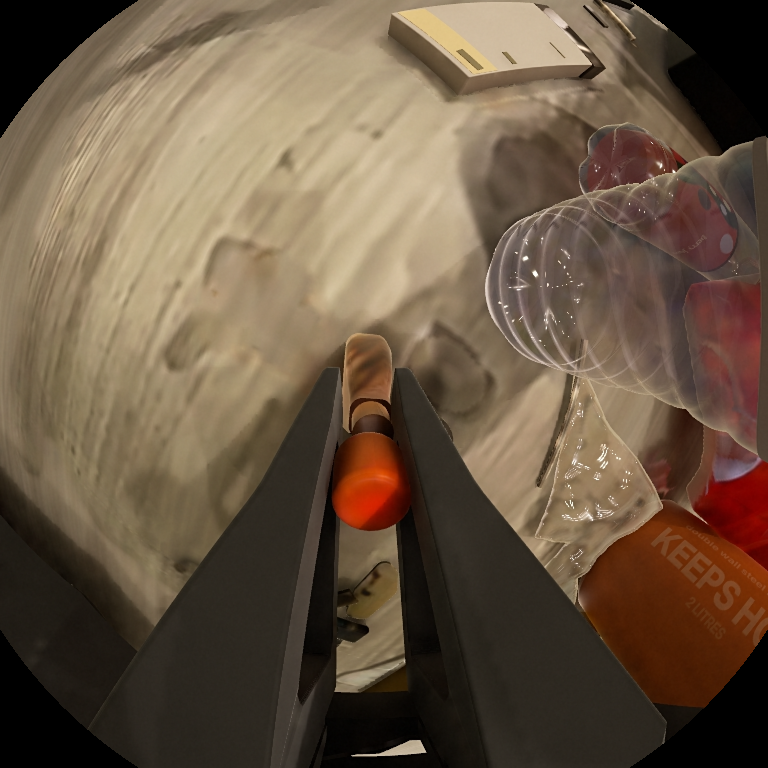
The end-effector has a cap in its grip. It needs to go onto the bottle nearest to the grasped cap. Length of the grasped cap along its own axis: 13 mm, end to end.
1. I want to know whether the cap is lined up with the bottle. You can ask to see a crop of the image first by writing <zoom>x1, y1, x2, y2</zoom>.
<zoom>290, 370, 440, 520</zoom>
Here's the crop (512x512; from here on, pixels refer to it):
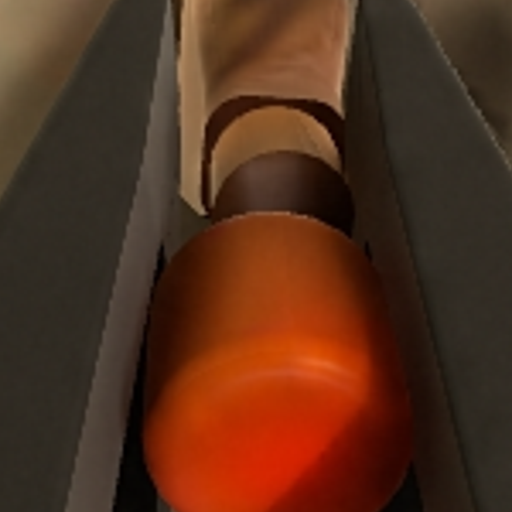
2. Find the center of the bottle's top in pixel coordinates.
[283, 217]
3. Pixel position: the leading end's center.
[268, 308]
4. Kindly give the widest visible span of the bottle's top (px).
144
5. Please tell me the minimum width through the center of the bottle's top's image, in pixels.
131
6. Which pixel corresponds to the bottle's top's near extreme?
[274, 150]
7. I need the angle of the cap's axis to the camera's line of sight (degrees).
30
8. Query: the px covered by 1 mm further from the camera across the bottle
14.2
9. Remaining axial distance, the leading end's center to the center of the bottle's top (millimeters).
12.4 mm
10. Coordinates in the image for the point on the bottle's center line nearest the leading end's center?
[299, 307]
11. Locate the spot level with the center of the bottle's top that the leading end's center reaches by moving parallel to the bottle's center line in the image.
[258, 218]
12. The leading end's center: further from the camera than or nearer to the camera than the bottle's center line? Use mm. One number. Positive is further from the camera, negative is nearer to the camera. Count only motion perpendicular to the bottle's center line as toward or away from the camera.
-0.2
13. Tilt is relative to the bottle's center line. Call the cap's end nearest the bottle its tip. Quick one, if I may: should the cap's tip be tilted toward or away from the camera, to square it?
Away
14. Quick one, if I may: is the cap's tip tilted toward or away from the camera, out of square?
Toward
